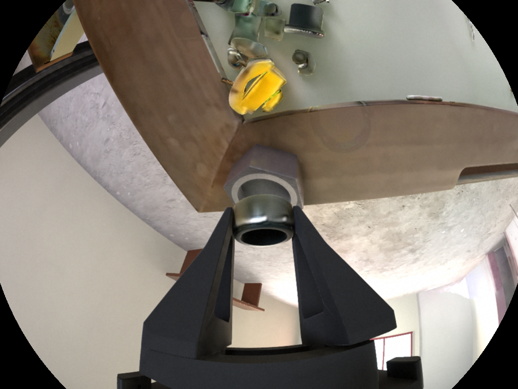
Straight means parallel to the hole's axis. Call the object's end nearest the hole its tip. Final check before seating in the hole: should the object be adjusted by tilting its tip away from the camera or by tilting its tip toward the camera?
It should be adjusted by tilting its tip 7° away from the camera.
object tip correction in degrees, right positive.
12
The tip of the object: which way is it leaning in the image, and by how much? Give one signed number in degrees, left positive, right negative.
12°
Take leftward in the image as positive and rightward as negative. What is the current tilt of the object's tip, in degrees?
12°
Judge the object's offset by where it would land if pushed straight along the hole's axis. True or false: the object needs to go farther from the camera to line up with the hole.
True
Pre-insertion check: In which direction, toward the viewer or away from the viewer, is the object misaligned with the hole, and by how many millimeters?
Toward the viewer, 10.7 mm
